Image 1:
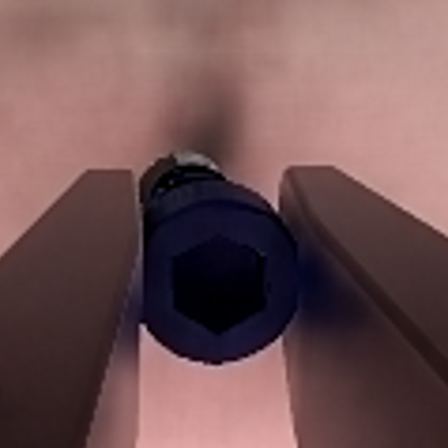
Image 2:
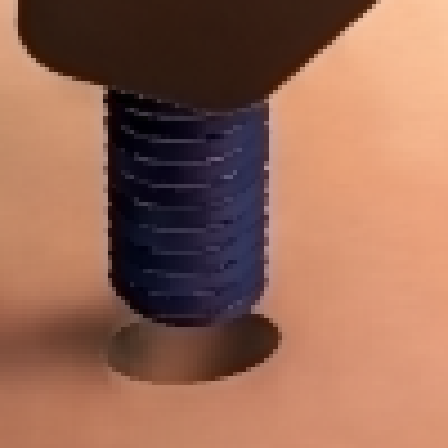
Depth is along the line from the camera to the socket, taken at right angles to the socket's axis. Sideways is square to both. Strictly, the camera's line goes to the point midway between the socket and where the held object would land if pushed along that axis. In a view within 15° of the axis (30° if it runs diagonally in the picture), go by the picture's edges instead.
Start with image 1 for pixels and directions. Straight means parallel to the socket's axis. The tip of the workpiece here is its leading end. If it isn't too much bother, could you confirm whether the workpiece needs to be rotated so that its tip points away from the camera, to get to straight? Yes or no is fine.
No
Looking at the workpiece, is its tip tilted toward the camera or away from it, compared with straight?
away
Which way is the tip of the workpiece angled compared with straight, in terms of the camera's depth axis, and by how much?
Away from the camera, 10°
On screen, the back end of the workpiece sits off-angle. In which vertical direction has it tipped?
Down
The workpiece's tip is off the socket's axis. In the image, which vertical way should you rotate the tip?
Down
